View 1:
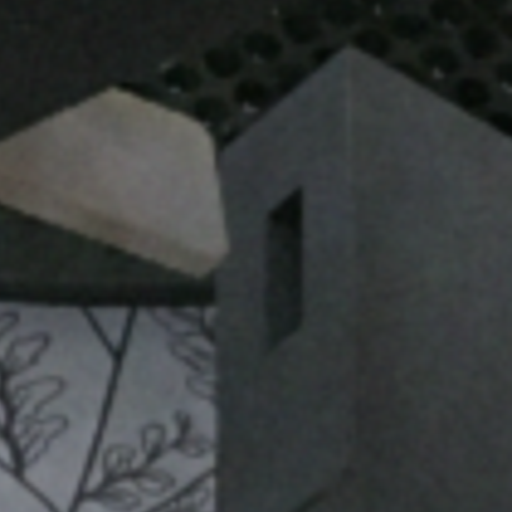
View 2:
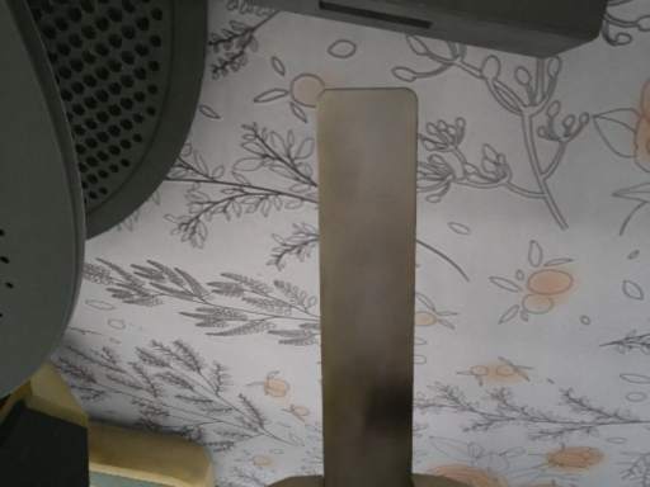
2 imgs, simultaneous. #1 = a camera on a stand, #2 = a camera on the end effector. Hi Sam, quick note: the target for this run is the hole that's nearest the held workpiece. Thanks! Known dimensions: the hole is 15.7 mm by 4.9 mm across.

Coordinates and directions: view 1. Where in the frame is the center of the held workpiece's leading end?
[210, 203]
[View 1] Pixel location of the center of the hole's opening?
[284, 269]
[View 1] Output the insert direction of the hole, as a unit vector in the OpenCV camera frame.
[0.79, 0.46, 0.41]
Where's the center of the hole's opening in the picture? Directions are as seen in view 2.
[374, 15]
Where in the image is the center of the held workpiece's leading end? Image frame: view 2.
[366, 88]
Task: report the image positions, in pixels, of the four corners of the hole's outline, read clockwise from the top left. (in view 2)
[317, 0], [434, 22], [428, 29], [319, 9]
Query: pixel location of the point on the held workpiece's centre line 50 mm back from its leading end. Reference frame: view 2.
[367, 423]
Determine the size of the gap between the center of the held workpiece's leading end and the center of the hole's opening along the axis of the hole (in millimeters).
10 mm
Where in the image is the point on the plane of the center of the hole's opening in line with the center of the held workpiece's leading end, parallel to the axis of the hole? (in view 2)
[381, 11]
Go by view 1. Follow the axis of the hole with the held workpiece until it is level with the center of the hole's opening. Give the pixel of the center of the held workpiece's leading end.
[306, 257]
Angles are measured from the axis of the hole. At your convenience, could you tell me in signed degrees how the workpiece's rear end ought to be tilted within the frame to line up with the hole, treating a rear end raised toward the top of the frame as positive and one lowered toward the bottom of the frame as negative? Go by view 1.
+7°
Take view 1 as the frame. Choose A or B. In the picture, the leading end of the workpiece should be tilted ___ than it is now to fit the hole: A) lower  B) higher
A
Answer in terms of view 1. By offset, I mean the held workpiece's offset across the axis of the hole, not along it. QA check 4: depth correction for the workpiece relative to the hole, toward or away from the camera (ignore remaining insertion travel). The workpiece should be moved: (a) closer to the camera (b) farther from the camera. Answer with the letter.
b
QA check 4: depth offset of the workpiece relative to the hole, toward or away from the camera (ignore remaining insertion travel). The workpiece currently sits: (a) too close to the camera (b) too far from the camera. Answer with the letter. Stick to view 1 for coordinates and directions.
a
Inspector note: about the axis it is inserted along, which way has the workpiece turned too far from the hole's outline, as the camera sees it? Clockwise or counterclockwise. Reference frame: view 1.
clockwise
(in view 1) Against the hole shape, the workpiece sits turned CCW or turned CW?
CW
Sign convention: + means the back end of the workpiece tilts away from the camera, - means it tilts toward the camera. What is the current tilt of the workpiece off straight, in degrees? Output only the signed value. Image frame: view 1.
-9
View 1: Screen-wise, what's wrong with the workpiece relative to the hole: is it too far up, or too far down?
It's too far up on the screen.
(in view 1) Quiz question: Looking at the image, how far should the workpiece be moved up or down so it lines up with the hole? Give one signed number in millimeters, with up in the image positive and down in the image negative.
-2 mm
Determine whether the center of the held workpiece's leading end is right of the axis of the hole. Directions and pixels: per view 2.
yes
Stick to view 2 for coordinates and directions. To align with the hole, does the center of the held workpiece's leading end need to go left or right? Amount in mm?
left, 1 mm
